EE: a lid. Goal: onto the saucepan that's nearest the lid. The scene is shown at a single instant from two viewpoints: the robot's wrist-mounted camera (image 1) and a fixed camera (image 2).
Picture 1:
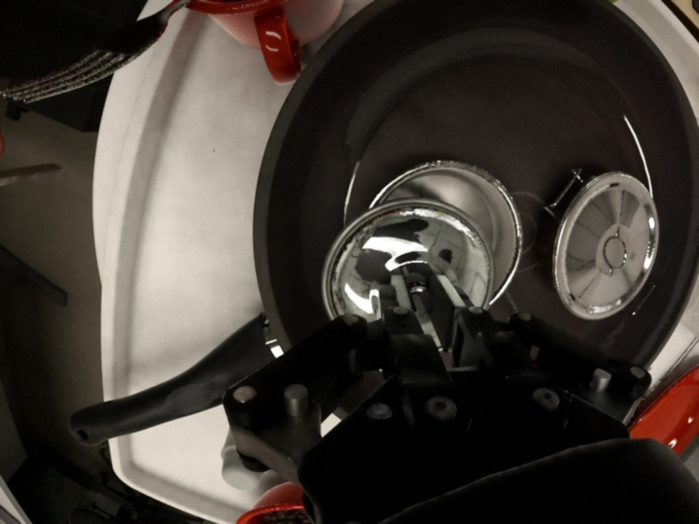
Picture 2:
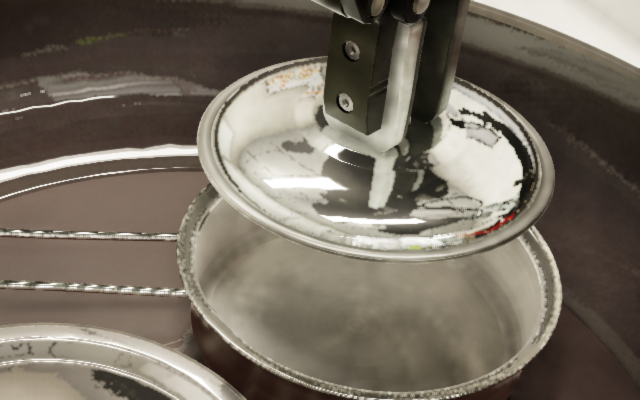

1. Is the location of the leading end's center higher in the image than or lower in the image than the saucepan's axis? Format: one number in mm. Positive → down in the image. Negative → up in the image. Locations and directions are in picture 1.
+15.9
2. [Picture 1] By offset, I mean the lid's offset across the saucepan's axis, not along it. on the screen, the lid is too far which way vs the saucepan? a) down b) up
a
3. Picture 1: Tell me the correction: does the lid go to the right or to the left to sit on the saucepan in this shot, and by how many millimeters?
To the right, 21.0 millimeters
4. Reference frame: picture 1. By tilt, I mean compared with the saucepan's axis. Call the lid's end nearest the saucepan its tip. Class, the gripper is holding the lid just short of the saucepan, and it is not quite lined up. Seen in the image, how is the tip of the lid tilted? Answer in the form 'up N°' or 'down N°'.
up 2°
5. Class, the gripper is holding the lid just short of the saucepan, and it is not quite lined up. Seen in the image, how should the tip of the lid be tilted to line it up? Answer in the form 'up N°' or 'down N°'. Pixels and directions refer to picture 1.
down 2°
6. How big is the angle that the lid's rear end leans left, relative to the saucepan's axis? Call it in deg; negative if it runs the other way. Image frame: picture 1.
0
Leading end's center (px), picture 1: (411, 285)
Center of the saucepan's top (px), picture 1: (445, 249)
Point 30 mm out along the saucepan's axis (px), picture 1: (461, 267)
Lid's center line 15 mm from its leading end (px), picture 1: (416, 298)
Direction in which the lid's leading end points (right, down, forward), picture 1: [0.00, -0.35, 0.94]
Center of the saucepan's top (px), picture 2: (371, 256)
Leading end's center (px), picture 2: (376, 153)
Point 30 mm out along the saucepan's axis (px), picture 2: (389, 161)
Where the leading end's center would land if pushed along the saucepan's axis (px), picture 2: (368, 193)
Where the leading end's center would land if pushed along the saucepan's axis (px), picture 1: (407, 276)
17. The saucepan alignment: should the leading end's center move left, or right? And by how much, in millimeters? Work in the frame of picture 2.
Right, 3.8 mm
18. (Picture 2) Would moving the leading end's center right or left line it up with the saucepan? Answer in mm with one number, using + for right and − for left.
+3.8
